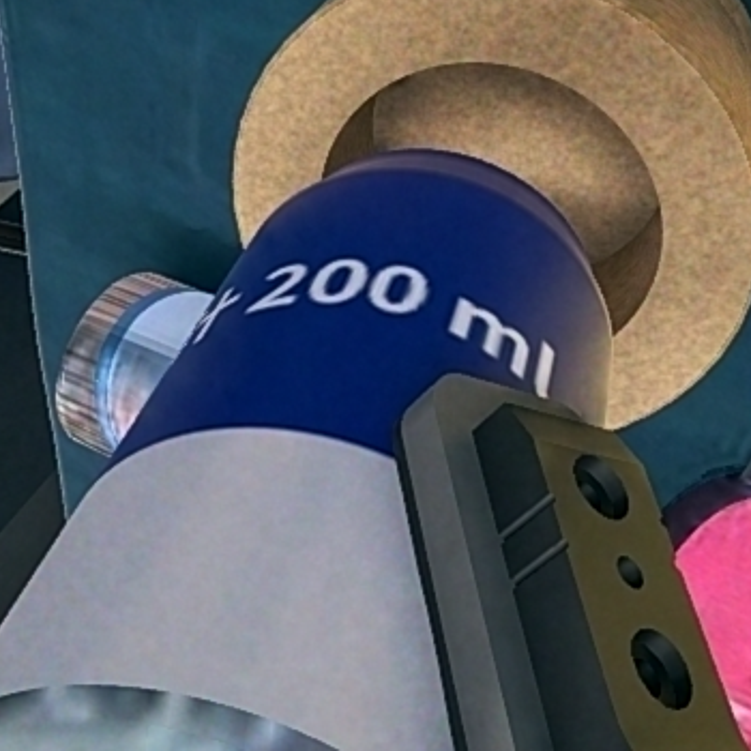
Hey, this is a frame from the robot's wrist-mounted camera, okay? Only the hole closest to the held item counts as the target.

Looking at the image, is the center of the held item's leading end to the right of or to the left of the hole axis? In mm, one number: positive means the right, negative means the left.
-3.4
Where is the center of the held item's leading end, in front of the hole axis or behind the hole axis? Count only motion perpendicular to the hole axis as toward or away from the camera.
behind
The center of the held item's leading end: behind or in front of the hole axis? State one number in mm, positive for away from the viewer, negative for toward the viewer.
5.6
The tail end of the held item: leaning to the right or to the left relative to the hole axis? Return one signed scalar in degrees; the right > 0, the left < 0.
2
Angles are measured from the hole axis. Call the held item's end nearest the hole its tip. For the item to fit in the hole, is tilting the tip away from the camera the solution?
Yes
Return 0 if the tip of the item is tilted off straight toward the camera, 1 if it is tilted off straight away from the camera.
0
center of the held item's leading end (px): (435, 289)
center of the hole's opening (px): (485, 226)
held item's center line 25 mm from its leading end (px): (398, 392)
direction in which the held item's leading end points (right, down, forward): [0.20, -0.44, 0.87]
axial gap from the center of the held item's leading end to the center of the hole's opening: 14.4 mm
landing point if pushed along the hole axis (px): (455, 244)
